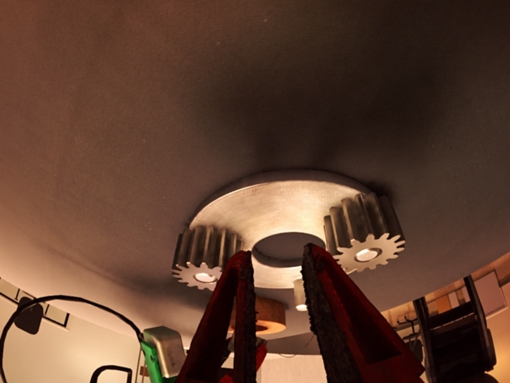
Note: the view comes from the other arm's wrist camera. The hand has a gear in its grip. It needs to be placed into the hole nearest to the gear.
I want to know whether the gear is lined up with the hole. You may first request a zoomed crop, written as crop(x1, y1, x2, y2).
crop(200, 280, 300, 380)
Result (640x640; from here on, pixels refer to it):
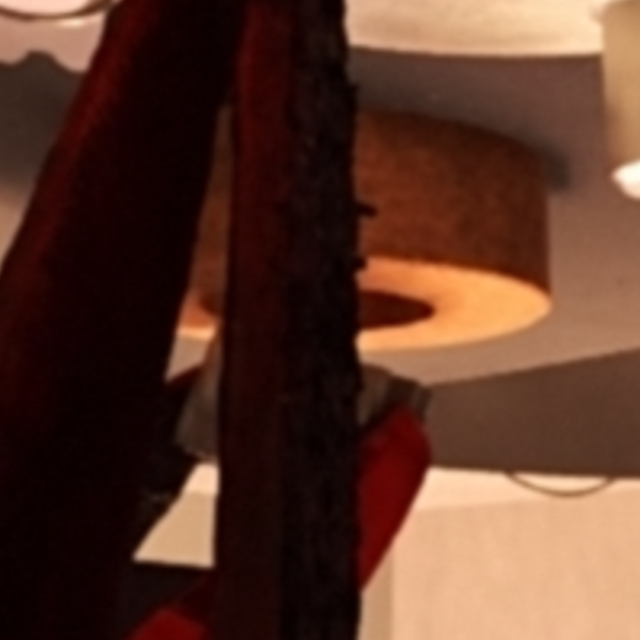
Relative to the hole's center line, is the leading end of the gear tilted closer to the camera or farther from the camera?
closer
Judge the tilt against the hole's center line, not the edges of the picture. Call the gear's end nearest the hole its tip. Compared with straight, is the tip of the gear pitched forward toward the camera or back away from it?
The tip is pitched forward toward the camera.
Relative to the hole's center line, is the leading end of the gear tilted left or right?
right
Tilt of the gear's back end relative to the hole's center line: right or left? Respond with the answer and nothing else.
left
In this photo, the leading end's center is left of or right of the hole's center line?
right
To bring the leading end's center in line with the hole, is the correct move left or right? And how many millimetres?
1.8 mm left
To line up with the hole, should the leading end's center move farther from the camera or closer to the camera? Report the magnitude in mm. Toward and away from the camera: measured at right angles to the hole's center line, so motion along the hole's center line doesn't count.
Can't tell exactly from this view: somewhere between 13.0 mm closer and 1.0 mm farther. A closer look or another angle would help.
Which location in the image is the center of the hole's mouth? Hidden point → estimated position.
(316, 310)
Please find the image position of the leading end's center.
(324, 360)
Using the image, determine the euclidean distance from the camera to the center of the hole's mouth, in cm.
31.5 cm
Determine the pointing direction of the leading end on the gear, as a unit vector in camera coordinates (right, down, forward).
[0.31, -0.73, 0.61]
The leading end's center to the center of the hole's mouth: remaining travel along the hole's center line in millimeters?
9.6 mm
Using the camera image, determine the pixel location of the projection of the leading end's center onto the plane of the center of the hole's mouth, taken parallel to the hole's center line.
(326, 312)
